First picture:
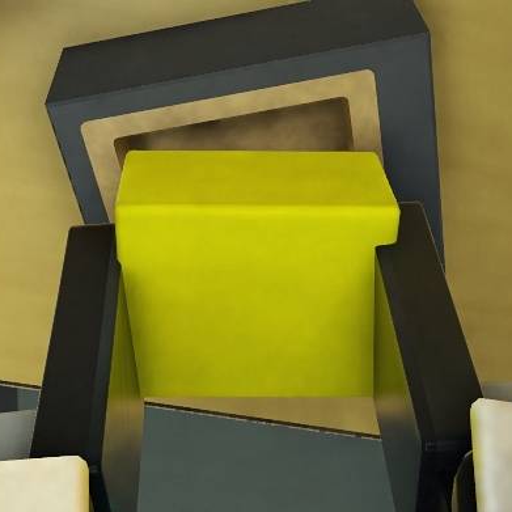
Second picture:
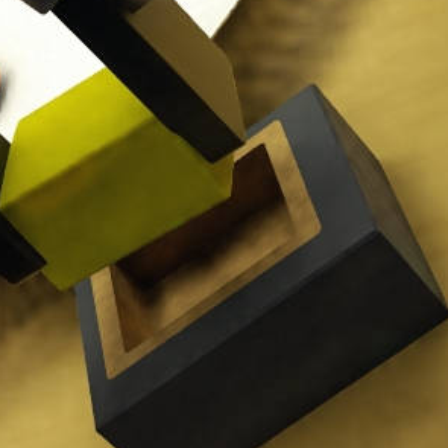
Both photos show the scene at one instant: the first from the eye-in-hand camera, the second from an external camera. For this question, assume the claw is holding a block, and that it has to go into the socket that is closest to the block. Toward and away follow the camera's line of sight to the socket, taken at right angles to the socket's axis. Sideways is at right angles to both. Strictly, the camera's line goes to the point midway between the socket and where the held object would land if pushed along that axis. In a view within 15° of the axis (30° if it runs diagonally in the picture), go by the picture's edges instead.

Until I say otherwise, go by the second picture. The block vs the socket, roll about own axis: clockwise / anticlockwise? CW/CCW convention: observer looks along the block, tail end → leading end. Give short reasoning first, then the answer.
Across its leading end, its midline runs from (73, 243) to (237, 148)
Matched to the socket, that would run from (71, 254) to (236, 138)
So it's rolled about 12° clockwise
Answer: clockwise
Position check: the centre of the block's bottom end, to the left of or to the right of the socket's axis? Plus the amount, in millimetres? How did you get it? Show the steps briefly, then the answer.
Leading end at (153, 196), socket at (196, 244)
Gap along the axis ≈ 11.2 mm
Pushed straight in, it lands at (197, 242)
Its miss has a component of 1.9 px to the right
Scale that way ≈ 6.45 px/mm
Offset = 1.9 / 6.45 = 0.3 mm
Answer: 0.3 mm right
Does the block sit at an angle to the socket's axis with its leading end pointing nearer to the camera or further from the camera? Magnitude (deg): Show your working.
If it were straight, the block would be seen about 61° from end-on
It's seen about 66° from end-on
Its tail end leans 66 - 61 = 5° further from the camera, so its leading end points nearer to the camera
Answer: 5° nearer
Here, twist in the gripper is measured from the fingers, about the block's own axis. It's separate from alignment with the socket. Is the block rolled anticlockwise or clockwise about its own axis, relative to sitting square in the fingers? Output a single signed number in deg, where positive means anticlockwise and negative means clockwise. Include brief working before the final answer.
Across its leading end, its midline runs from (73, 243) to (237, 148)
Square in the fingers, that would run from (72, 247) to (237, 144)
So it's rolled about 5° clockwise
Answer: -5
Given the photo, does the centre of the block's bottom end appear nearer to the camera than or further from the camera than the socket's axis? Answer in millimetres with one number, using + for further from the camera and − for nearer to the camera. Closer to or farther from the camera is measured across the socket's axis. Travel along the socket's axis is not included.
0.4
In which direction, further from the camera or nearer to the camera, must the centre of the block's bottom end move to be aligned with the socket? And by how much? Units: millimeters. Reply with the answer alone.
0.4 mm nearer
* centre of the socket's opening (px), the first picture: (246, 201)
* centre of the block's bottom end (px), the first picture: (249, 241)
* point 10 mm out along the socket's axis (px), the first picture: (249, 240)
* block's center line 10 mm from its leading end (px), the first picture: (252, 278)
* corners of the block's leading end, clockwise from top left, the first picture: (126, 148), (377, 149), (360, 325), (134, 324)
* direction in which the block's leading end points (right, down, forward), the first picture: [-0.02, -0.50, 0.87]
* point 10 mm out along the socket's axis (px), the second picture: (158, 204)
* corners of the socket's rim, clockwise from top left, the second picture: (106, 254), (263, 141), (297, 233), (125, 354)
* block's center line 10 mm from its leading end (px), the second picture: (113, 150)
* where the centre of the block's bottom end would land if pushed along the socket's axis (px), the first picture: (246, 198)
